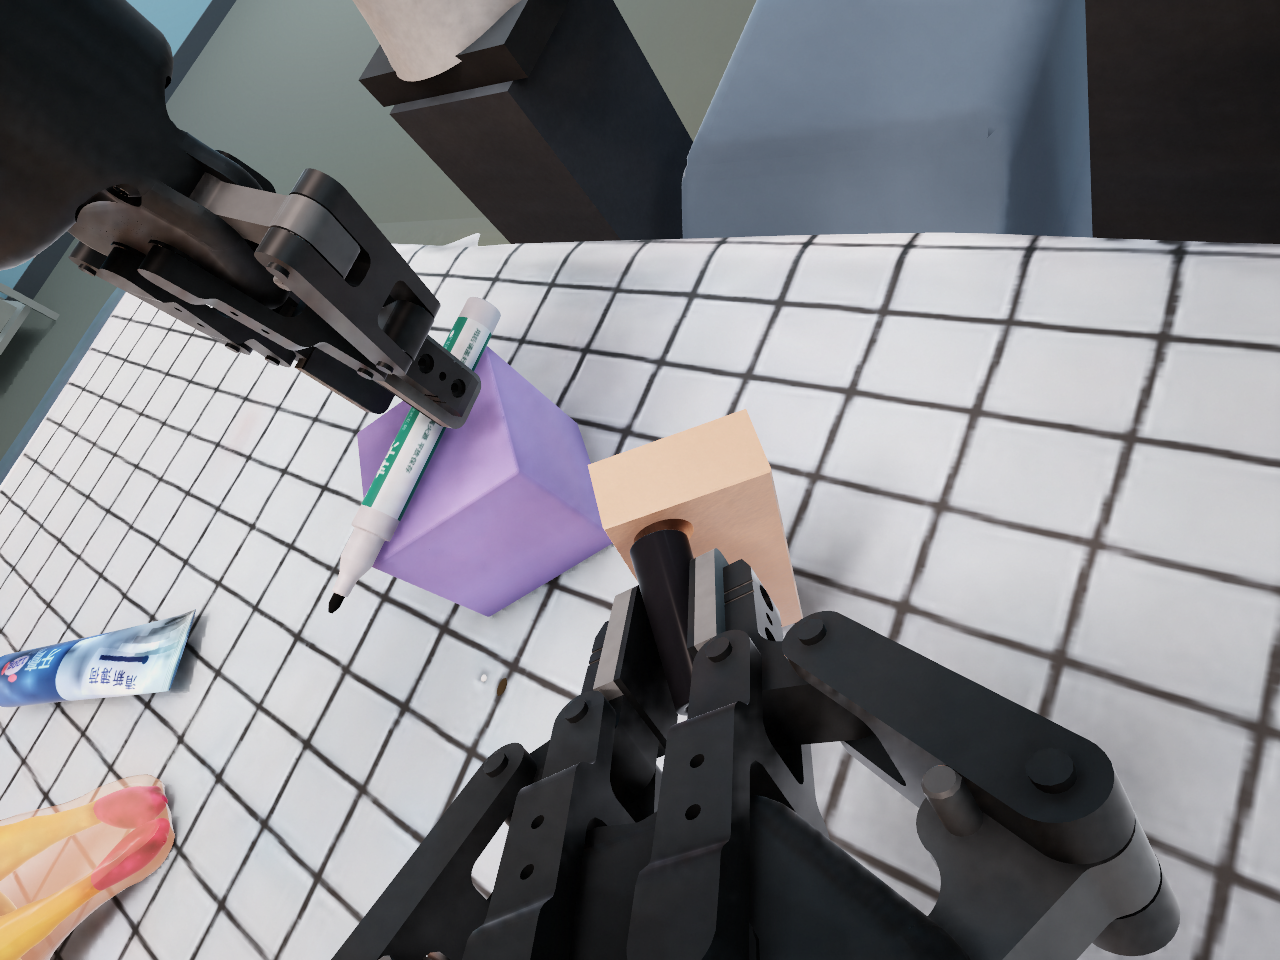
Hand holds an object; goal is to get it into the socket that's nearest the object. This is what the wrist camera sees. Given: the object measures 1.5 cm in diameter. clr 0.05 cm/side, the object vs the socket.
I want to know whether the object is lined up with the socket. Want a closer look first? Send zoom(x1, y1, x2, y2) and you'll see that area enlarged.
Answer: zoom(470, 450, 750, 730)
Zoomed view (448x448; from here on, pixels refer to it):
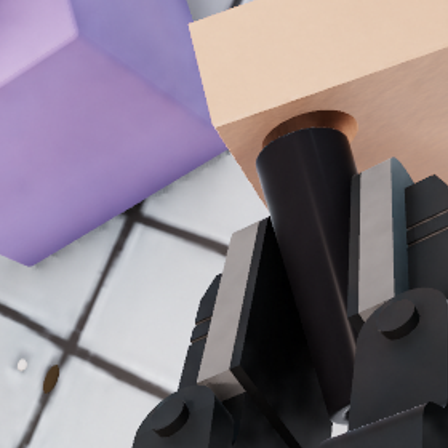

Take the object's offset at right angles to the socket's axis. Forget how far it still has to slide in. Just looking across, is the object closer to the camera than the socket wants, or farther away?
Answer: closer

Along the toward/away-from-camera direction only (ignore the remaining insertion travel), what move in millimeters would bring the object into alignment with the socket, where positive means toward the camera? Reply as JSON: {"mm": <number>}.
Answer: {"mm": -6}

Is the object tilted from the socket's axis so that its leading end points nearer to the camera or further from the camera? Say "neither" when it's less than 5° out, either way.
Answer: neither

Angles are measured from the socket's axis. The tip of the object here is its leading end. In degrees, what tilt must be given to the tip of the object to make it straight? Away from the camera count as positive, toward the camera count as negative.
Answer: +2°
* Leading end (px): (301, 152)
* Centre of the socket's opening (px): (310, 138)
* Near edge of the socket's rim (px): (303, 113)
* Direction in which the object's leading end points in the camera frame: [-0.24, -0.81, 0.54]
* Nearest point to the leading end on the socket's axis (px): (318, 165)
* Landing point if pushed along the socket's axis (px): (293, 124)
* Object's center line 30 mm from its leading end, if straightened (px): (352, 329)
